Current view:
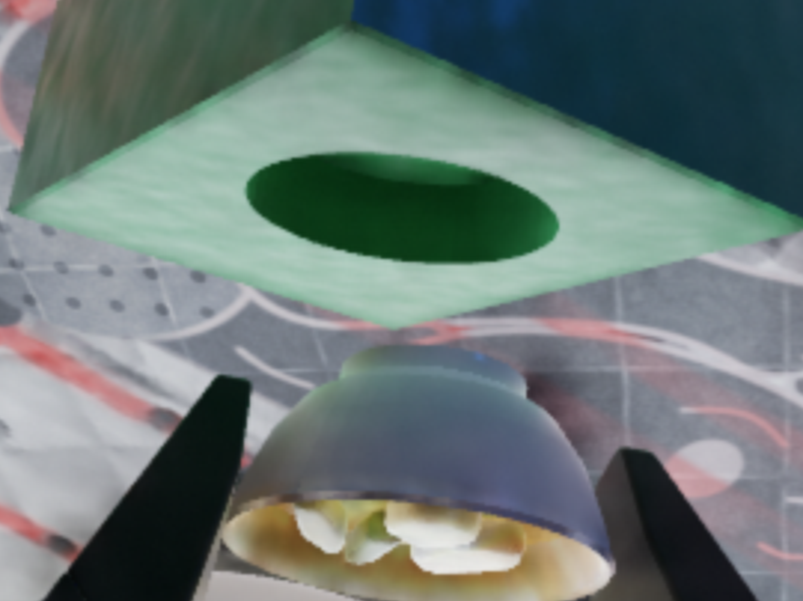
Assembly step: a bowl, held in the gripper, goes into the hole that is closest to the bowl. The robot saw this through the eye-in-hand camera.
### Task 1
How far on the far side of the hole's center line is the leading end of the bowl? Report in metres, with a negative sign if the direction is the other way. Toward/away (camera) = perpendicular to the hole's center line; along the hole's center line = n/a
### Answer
-0.014

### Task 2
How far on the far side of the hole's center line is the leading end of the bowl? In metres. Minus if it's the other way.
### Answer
-0.014

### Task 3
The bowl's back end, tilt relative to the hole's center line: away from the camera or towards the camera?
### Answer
Towards

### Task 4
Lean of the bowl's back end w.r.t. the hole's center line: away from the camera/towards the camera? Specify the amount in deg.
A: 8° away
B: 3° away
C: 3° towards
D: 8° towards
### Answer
D

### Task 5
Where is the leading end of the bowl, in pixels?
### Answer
(433, 380)

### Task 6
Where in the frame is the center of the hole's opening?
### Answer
(401, 213)

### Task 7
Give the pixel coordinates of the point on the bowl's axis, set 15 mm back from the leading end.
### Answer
(420, 510)

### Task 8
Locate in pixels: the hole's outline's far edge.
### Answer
(398, 261)

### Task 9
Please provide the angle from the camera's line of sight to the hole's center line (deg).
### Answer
71

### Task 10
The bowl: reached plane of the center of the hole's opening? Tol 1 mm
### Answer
No

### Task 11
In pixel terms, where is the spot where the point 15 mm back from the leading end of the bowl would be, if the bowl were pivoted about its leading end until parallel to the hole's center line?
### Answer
(418, 514)

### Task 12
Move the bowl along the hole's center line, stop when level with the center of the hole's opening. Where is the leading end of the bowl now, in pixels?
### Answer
(456, 180)
